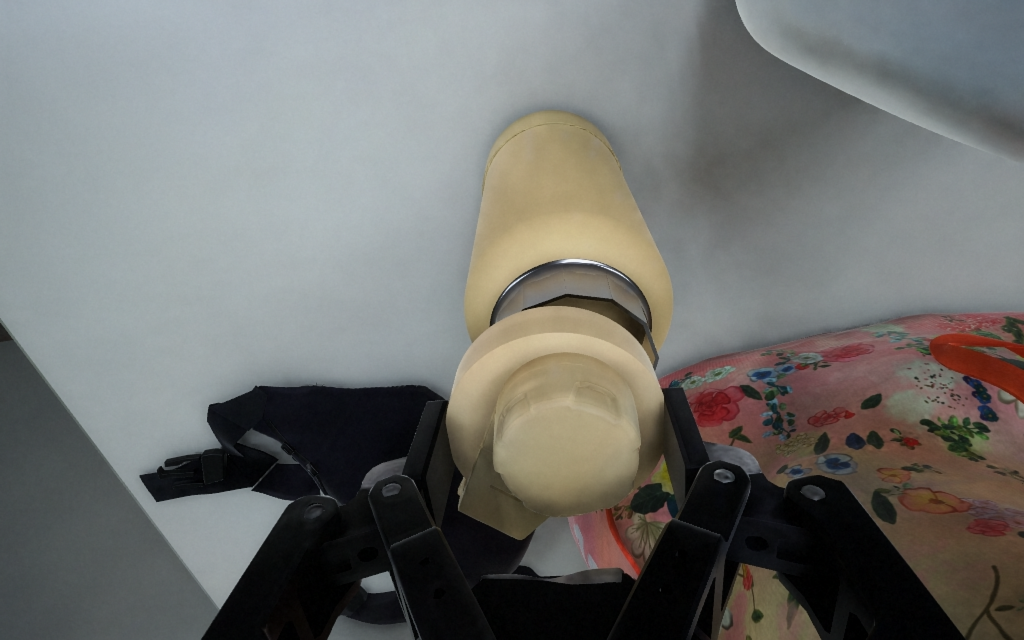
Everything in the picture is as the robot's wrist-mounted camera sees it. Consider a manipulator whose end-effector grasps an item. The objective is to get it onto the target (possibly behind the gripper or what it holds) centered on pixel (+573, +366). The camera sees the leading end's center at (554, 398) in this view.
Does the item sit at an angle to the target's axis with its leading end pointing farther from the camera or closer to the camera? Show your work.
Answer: If it were straight, the item would be seen about 39° from end-on
It's seen about 33° from end-on
Its back end leans 39 - 33 = 6° closer to the camera, so its leading end points farther from the camera
So: farther
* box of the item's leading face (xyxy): [453, 305, 655, 478]
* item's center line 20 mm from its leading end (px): (555, 433)
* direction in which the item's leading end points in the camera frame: [0.04, -0.42, 0.91]
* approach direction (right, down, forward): [0.02, -0.52, 0.85]
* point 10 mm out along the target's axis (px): (575, 383)
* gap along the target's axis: 22.1 mm
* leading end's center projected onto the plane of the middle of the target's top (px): (551, 360)
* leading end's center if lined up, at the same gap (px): (578, 404)
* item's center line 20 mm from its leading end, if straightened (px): (556, 439)
